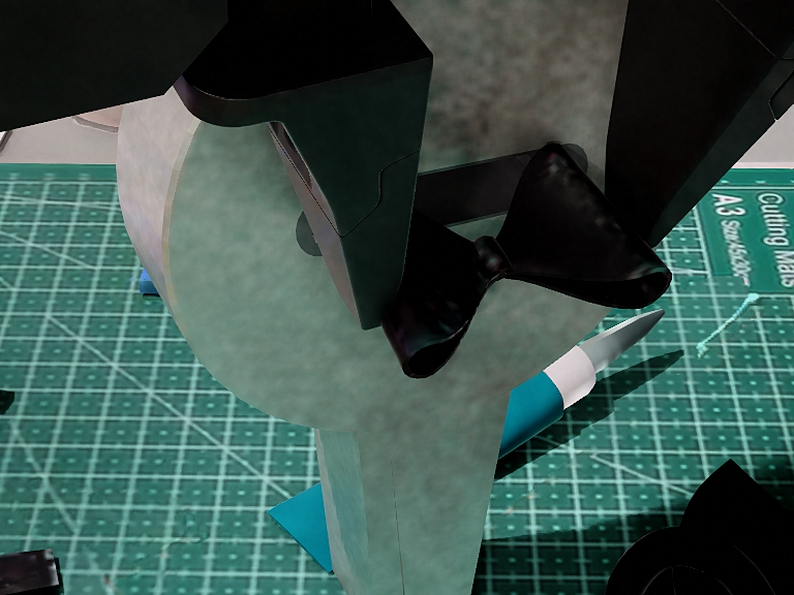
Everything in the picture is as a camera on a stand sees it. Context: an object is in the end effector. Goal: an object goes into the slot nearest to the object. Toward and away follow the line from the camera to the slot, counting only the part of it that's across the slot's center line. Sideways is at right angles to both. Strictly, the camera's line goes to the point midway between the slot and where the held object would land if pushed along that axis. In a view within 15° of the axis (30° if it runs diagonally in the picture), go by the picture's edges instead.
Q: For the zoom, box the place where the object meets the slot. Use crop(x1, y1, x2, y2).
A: crop(200, 0, 690, 490)
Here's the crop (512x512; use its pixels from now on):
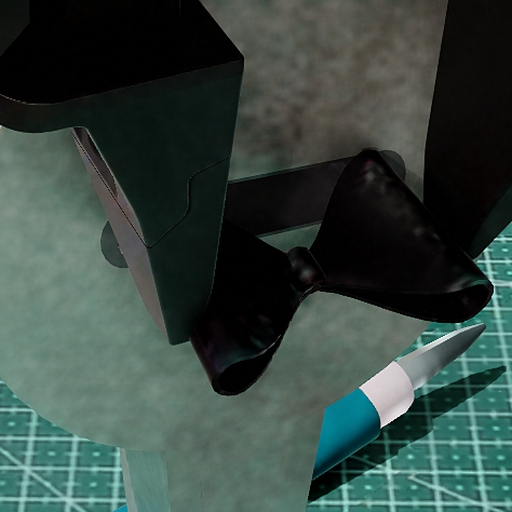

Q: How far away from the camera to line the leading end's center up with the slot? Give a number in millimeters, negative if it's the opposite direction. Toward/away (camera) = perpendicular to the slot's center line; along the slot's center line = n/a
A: 3.2

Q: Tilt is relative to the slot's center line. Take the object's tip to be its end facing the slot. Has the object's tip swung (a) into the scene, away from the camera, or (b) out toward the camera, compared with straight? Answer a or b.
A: b
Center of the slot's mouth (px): (258, 205)
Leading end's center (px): (261, 190)
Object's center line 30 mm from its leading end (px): (346, 321)
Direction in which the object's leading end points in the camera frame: [-0.41, -0.70, 0.59]
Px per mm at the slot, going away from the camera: 4.6
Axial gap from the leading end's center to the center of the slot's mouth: 1.3 mm
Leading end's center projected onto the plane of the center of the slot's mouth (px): (258, 186)
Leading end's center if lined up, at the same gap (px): (261, 210)
